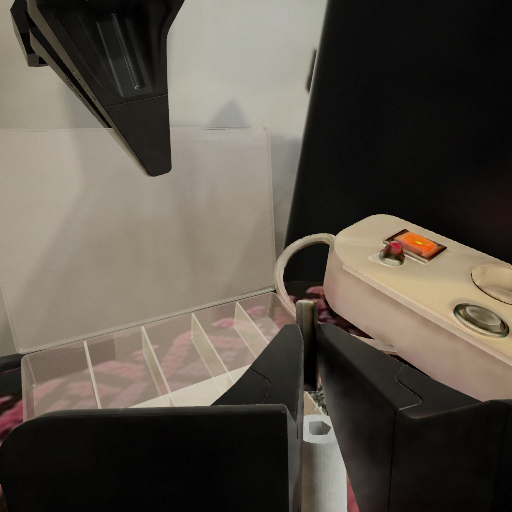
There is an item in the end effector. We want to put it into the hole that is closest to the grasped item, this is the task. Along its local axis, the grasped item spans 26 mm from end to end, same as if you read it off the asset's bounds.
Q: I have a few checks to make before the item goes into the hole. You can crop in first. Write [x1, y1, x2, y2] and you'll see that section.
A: [190, 260, 410, 480]
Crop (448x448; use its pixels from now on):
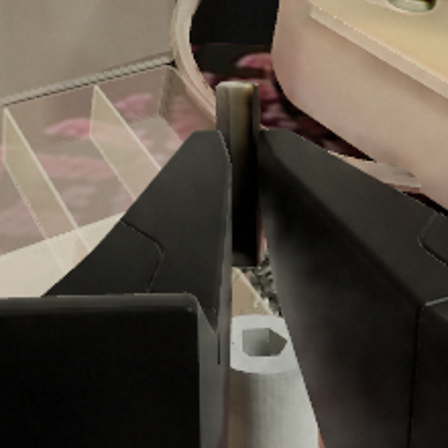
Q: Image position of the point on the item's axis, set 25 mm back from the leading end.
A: [237, 90]
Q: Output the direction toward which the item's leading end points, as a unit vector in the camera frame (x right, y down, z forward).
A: [0.04, 1.00, 0.00]
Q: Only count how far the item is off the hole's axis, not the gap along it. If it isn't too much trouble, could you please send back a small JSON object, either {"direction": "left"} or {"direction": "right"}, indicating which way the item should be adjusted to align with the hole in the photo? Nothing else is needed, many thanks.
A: {"direction": "right"}
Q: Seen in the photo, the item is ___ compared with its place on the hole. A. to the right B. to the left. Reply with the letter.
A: B
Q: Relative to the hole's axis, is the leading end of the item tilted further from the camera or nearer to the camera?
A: Nearer
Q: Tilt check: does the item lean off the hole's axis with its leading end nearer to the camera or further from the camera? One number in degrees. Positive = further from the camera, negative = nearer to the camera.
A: -4.8
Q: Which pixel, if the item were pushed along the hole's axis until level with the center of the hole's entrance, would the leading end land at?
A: [245, 335]
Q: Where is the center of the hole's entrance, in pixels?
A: [260, 342]
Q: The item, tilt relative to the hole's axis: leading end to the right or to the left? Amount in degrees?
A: Right, 0.2°
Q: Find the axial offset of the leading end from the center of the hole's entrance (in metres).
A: 0.0112 m
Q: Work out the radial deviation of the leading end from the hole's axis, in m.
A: 0.0026 m
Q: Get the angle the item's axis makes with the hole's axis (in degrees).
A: 4.8°
